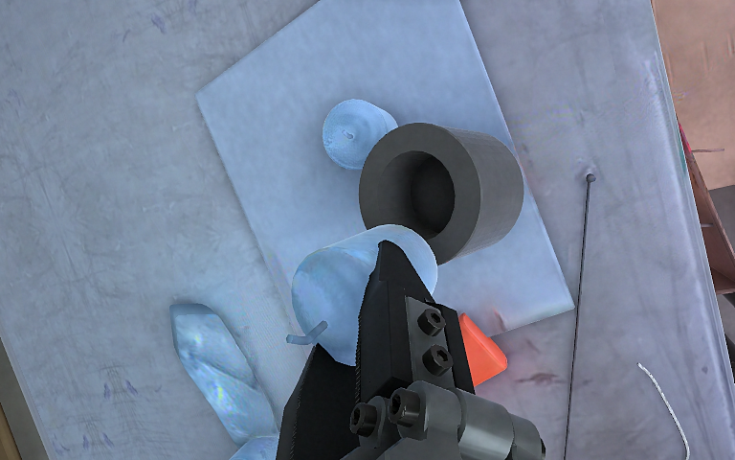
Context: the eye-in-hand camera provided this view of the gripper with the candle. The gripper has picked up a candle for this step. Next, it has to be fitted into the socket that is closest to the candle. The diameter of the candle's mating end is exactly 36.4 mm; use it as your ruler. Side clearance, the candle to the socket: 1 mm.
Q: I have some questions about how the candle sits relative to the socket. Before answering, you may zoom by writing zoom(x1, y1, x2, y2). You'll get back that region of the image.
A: zoom(190, 80, 550, 440)
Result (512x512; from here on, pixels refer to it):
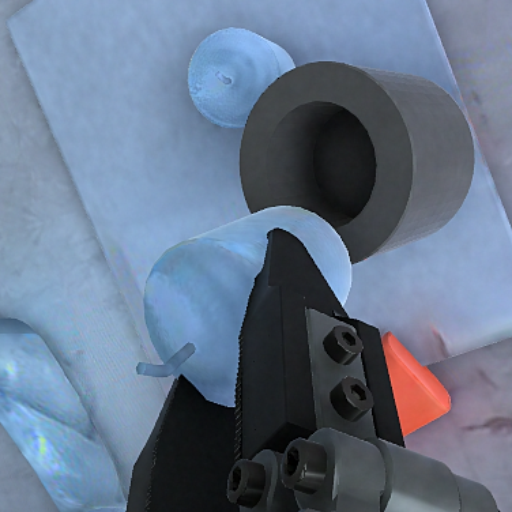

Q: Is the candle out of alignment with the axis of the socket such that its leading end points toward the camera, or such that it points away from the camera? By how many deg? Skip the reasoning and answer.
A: Away, 7°

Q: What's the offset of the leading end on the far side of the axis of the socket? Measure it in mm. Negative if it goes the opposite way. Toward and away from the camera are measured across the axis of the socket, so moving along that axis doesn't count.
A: -2

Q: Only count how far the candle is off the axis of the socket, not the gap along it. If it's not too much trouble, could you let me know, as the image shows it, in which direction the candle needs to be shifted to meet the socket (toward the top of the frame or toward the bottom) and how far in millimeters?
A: Toward the top of the frame, 26 mm
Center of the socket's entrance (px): (317, 166)
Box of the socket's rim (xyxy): [265, 101, 376, 231]
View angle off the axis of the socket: 32°
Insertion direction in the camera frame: [0.62, -0.11, 0.78]
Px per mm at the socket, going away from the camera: 2.9
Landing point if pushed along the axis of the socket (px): (339, 250)
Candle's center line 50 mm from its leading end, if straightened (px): (154, 308)
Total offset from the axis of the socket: 26 mm
